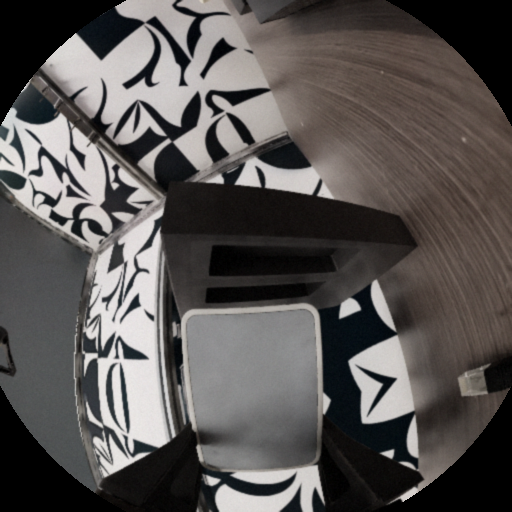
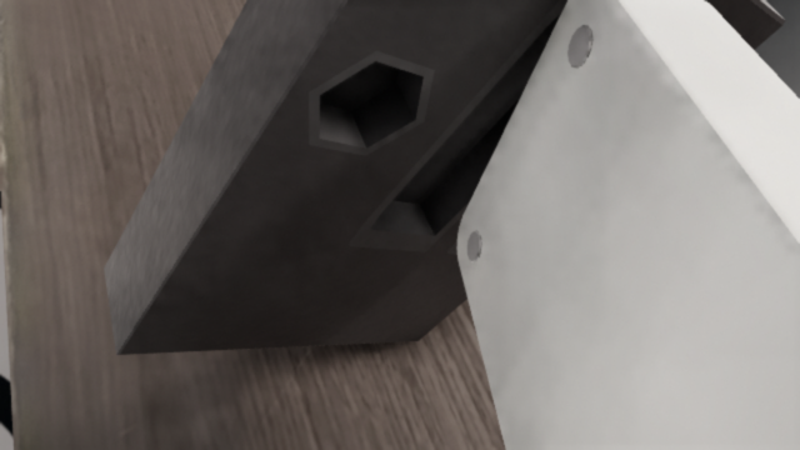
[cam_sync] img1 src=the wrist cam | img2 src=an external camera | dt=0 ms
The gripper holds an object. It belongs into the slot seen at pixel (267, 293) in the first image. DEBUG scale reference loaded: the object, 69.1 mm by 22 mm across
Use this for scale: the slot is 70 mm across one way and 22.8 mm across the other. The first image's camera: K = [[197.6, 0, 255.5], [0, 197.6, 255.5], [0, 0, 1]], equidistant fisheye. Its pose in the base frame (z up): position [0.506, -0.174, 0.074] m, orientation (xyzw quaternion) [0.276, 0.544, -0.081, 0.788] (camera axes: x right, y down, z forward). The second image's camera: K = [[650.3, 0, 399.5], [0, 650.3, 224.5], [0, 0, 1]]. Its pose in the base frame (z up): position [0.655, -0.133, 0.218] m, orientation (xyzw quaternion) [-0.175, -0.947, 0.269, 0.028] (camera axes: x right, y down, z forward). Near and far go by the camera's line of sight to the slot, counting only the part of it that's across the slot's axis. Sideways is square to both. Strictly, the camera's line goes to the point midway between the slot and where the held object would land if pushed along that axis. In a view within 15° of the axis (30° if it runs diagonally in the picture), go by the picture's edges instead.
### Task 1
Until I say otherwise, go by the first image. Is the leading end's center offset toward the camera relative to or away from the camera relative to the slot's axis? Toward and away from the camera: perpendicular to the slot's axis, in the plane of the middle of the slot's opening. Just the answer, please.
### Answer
toward

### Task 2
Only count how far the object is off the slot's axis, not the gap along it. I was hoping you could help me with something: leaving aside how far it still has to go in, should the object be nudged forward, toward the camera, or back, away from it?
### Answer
back

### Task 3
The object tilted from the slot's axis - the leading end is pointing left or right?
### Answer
right

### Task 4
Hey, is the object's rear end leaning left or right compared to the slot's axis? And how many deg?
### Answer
left, 7 deg

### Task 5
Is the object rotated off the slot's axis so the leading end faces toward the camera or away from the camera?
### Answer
toward

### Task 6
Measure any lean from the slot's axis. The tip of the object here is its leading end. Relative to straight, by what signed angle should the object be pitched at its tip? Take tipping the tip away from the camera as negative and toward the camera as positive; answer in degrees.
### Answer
-15°

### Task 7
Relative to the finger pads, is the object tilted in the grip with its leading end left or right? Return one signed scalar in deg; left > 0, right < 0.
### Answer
2

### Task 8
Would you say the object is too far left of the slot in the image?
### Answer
Yes

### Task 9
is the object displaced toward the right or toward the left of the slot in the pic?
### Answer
toward the left

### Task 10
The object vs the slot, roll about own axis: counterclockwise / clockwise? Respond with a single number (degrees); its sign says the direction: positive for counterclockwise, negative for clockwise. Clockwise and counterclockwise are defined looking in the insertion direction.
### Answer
18

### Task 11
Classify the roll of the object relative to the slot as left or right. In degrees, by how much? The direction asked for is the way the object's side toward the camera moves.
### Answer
left, 18 deg
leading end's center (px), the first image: (249,307)
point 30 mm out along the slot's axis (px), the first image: (278,344)
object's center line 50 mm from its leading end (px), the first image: (255,395)
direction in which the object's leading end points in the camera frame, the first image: [-0.06, -0.96, 0.28]
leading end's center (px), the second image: (552,128)
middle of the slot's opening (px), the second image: (491,139)
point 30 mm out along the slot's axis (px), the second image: (554,249)
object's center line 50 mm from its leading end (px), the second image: (647,329)
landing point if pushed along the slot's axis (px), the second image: (534,100)
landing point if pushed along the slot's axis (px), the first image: (247,293)

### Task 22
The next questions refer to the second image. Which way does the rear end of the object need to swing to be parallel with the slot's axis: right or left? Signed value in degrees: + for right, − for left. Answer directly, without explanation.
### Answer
6
